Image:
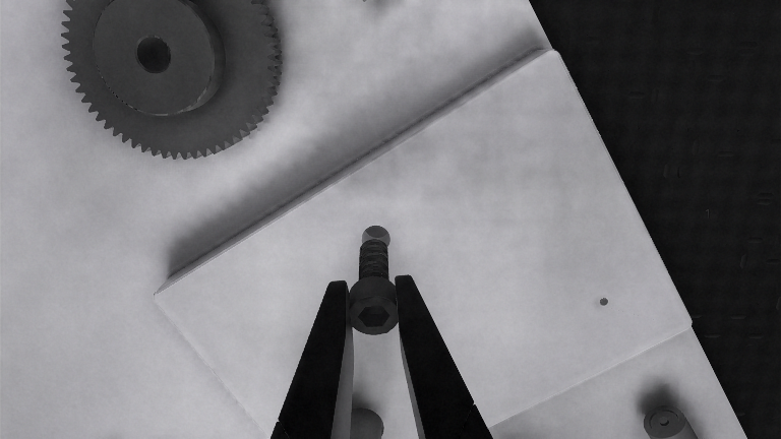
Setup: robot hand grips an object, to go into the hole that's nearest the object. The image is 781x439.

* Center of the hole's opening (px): (375, 239)
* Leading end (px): (373, 249)
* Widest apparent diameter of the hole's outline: 28 px
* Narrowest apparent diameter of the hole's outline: 26 px
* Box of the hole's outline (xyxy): [361, 225, 389, 252]
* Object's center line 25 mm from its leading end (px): (373, 307)
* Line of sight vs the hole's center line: 19.6 degrees
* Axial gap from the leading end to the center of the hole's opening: 15.7 mm
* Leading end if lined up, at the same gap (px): (374, 257)
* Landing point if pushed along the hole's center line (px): (375, 232)
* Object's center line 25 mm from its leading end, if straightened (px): (370, 286)
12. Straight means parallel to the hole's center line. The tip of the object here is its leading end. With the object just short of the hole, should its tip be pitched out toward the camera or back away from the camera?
Back away from the camera
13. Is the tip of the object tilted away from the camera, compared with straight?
No
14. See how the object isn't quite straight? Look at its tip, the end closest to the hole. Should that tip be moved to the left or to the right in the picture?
Right
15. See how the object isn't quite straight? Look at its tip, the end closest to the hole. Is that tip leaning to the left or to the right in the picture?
Left
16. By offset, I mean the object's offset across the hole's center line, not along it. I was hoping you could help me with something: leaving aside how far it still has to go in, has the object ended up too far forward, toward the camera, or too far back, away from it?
forward
